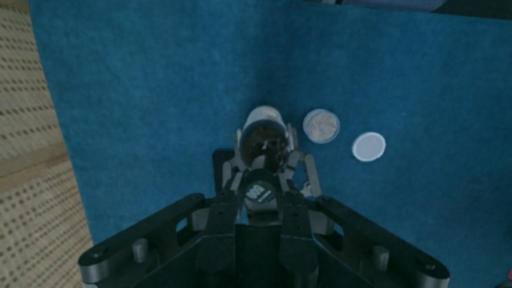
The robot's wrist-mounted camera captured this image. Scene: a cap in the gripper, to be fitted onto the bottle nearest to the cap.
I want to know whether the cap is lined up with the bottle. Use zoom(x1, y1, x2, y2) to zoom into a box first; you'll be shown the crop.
zoom(200, 130, 300, 230)
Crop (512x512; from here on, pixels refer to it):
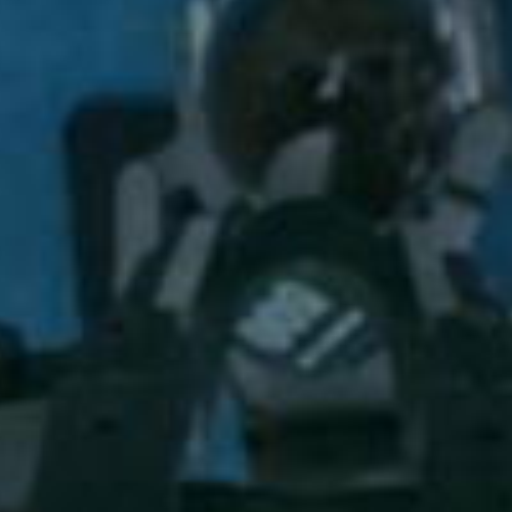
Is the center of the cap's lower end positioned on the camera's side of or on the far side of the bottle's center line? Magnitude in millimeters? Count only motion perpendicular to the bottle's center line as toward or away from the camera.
far side, 8.1 mm
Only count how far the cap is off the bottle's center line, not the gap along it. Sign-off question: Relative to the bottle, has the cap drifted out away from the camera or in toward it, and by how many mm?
Out away from the camera, 8.1 mm
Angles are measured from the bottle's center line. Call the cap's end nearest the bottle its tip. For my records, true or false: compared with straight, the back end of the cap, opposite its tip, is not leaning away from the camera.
False
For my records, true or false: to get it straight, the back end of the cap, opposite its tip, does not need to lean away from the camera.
True
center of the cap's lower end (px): x=309, y=255
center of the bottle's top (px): x=330, y=190
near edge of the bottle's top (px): x=332, y=129
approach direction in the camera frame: [0.05, -0.34, 0.94]
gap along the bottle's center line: 9.6 mm
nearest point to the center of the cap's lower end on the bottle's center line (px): x=329, y=215
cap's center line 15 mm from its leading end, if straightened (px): x=306, y=305
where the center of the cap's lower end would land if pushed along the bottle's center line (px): x=310, y=228
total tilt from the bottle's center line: 14°
